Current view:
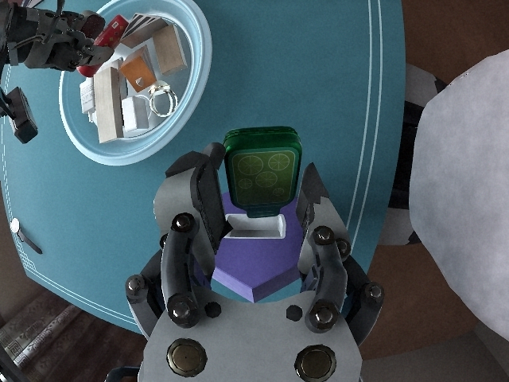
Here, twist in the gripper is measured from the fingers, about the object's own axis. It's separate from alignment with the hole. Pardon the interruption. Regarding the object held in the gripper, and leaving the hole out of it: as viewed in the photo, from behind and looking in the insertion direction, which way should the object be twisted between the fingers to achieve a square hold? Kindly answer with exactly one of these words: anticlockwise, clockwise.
clockwise
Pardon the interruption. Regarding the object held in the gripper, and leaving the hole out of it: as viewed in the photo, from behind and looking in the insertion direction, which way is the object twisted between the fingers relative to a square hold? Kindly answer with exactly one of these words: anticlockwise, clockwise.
anticlockwise
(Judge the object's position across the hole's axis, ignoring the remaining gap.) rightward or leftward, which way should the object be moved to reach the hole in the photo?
leftward
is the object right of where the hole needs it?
yes
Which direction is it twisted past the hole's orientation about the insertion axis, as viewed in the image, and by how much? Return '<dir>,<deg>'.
counterclockwise,6
